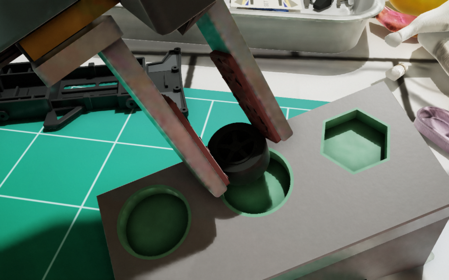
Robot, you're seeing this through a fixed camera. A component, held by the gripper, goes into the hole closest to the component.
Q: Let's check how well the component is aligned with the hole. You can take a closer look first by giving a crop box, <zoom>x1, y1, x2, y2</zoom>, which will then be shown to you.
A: <zoom>140, 90, 310, 260</zoom>
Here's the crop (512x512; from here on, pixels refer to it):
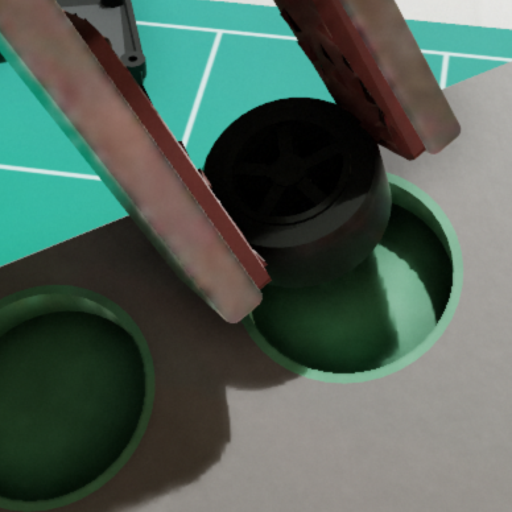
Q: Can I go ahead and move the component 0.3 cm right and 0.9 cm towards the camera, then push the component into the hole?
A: Not yet. Swing the component's back end 2° right and 7° towards the camera, pivoting on its leading end. Then make that move, and slide it straight in.
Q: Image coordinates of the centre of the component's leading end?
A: [304, 211]
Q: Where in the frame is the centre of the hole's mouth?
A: [346, 270]
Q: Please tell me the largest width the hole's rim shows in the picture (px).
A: 213
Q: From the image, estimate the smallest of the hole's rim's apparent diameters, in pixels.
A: 196
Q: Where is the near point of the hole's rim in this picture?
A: [376, 368]
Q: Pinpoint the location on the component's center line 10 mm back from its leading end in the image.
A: [289, 173]
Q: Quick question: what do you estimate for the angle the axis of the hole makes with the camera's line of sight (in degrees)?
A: 23
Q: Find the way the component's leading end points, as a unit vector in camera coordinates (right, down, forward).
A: [0.23, 0.53, 0.81]
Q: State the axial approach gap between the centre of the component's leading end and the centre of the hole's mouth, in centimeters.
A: 0.3
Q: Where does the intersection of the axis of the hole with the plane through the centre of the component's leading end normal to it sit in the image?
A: [343, 262]
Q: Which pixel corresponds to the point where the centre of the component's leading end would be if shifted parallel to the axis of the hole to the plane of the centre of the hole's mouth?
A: [307, 220]
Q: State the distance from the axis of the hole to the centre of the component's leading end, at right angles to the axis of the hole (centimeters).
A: 0.9
